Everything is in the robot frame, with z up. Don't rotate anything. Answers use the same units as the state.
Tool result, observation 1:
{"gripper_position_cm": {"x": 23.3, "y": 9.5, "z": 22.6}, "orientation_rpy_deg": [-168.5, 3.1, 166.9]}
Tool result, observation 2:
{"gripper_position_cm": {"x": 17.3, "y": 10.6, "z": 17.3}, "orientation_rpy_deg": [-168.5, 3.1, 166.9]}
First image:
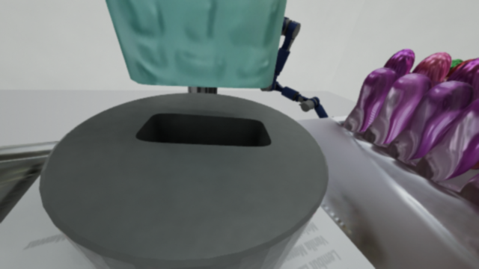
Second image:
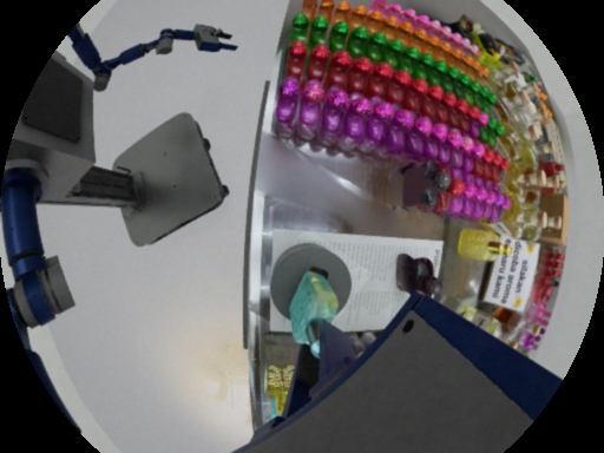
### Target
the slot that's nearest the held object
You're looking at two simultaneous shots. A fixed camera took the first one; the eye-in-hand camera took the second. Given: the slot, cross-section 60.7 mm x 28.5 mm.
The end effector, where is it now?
{"x": 17.3, "y": 10.6, "z": 17.3}

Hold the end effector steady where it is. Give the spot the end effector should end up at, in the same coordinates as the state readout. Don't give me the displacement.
{"x": 17.3, "y": 10.6, "z": 17.3}

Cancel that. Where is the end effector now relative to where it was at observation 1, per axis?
{"x": -6.0, "y": 1.1, "z": -5.3}
